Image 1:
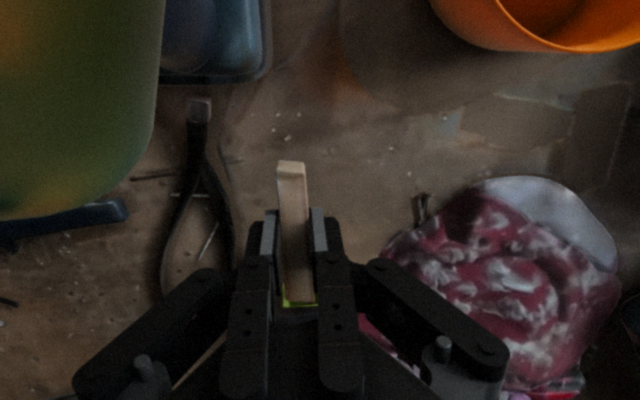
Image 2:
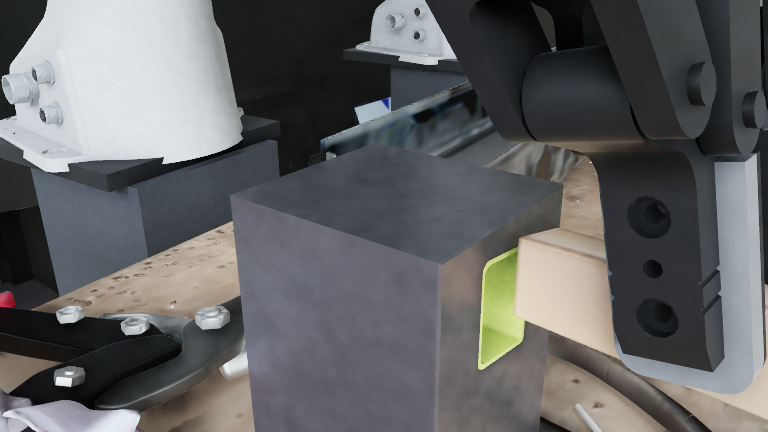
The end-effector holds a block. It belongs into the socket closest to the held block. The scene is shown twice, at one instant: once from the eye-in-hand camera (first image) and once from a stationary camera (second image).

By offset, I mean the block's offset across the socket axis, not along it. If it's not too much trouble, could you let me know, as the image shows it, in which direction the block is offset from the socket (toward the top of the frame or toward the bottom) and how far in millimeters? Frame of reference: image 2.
Toward the top of the frame, 9.1 mm
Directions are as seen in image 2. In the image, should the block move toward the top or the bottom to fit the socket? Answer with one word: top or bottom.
bottom
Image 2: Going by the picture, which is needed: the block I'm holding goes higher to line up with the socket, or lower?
lower
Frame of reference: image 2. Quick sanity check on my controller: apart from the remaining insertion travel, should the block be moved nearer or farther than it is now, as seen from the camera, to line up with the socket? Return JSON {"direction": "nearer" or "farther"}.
{"direction": "farther"}
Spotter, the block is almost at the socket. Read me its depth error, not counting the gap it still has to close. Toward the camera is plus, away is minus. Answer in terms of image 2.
+5.5 mm
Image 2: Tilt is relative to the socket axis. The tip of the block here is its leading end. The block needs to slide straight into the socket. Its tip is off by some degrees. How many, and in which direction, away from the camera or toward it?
5 degrees, away from the camera.
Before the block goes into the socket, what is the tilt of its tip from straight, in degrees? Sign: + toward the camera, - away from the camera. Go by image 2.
-5°
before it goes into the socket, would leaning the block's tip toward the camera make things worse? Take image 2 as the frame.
no
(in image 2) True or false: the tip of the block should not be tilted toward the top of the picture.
True
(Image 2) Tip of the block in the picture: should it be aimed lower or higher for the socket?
lower
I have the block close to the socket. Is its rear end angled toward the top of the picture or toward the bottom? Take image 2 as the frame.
Bottom
